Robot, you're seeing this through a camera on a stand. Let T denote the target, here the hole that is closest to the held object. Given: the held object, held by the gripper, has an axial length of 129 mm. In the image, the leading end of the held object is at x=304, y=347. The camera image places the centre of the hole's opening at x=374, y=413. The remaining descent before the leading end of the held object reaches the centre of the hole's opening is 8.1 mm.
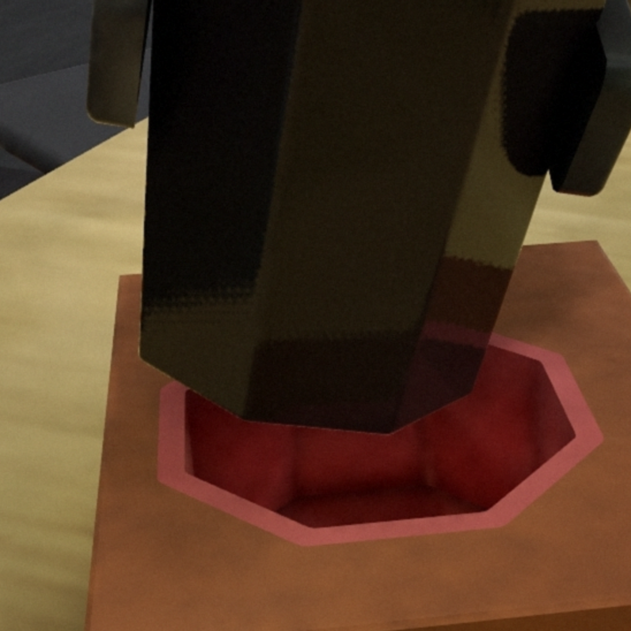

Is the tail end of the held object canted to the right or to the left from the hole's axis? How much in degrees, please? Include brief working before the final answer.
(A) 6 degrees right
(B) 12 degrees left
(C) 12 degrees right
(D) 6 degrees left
Lower end at x=304, y=347
50 mm back along its center line: x=361, y=35
If it were straight, that would be at x=285, y=30
The difference has a component of 76.2 px to the right
At about 7.15 px/mm, that's 76.2 / 7.15 = 10.7 mm
Its tail end leans asin(10.7 / 50) = 12° that way, so its lower end points to the left
Answer: C
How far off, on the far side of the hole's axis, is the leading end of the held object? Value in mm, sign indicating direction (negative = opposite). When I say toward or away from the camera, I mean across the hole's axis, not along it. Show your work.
Lower end at x=304, y=347, hole at x=374, y=413
Gap along the axis ≈ 8.1 mm
Pushed straight in, it lands at x=306, y=392
Its miss has a component of 23.8 px further from the camera
Scale that way ≈ 3.2 px/mm
Offset = 23.8 / 3.2 = 7.4 mm
Answer: +7.4
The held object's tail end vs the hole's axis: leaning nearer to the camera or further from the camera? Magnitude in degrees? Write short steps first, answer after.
If it were straight, the held object would be seen about 62° from end-on
It's seen about 63° from end-on
Its tail end leans 63 - 62 = 1° further from the camera, so its lower end points nearer to the camera
Answer: 1 degree further
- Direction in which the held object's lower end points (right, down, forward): [-0.20, 0.88, 0.42]
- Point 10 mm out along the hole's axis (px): x=372, y=356
